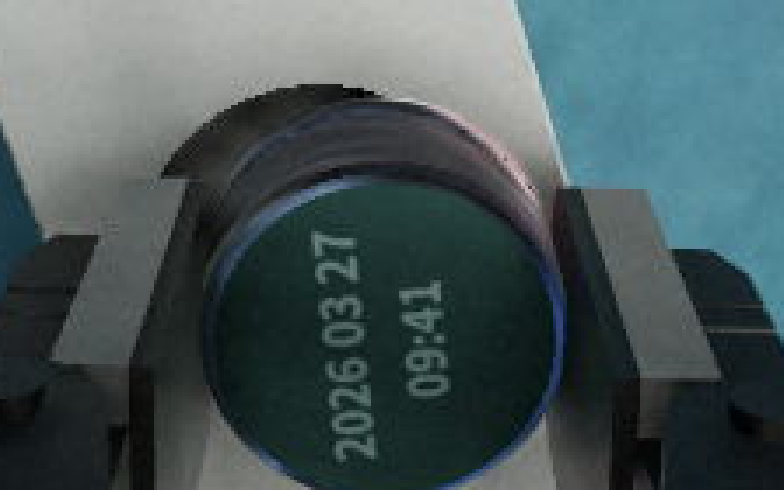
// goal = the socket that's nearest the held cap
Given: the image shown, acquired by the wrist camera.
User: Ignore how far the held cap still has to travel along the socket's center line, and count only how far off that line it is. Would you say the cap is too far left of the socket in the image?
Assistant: No
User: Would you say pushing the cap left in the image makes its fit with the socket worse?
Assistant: No
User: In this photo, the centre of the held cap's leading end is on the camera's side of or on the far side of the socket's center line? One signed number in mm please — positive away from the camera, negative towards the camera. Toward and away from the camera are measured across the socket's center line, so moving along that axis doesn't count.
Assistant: 0.0
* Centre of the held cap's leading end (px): (378, 258)
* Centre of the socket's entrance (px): (320, 254)
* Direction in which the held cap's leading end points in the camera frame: [0.00, -0.27, 0.96]
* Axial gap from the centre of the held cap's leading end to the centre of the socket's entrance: 1.2 mm
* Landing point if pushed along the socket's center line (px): (378, 252)
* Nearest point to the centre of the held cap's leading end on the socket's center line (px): (320, 260)
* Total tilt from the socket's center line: 0.4°
